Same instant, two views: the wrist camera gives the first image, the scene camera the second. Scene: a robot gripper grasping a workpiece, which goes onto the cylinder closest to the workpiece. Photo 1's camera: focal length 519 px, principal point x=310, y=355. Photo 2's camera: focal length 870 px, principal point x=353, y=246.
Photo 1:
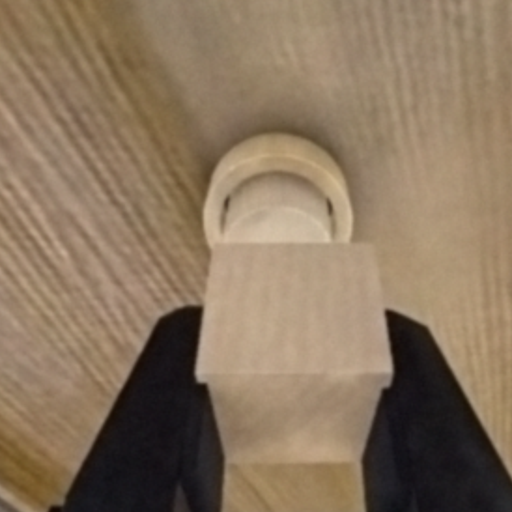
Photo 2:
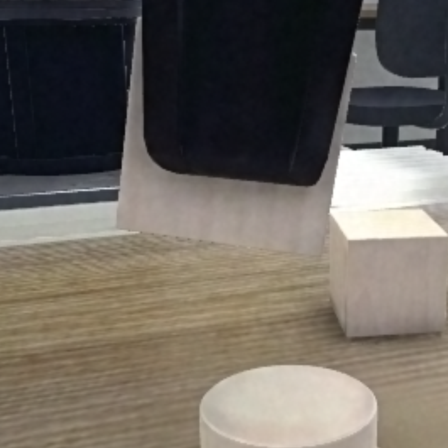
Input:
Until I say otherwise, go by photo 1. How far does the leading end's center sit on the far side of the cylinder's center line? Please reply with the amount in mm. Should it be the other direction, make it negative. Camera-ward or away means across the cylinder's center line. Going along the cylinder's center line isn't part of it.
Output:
-9.9
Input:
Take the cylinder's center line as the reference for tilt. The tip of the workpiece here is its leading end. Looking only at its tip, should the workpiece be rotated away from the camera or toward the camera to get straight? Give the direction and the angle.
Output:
Away from the camera, 9°
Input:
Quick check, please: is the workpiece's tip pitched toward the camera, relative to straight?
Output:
Yes
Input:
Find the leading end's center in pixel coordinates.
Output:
x=294, y=298
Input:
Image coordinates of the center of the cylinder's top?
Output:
x=277, y=258
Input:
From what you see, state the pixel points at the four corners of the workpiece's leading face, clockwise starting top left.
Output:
x=212, y=241, x=374, y=242, x=359, y=344, x=229, y=344
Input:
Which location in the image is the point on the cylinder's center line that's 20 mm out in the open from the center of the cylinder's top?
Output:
x=276, y=306
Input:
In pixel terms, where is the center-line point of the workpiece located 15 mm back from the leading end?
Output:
x=294, y=357
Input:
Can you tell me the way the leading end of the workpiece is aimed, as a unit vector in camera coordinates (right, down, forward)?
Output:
[-0.02, -0.79, 0.61]
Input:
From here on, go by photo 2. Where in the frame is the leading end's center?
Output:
x=225, y=217
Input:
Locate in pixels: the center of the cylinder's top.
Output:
x=289, y=400
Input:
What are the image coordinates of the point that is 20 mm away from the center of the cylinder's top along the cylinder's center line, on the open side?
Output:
x=288, y=285
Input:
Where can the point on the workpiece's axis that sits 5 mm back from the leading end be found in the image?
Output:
x=229, y=186
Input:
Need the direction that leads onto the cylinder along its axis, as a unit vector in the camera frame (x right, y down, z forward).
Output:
[-0.02, 0.96, 0.29]
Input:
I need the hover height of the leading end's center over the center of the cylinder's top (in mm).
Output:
30.3 mm
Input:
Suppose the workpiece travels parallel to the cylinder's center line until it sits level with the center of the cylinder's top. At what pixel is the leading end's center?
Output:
x=230, y=391
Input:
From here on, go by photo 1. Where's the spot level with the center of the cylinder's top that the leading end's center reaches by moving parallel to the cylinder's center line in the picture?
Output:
x=292, y=224
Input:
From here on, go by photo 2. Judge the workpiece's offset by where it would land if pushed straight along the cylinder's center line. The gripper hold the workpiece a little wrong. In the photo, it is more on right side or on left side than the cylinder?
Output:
Left side
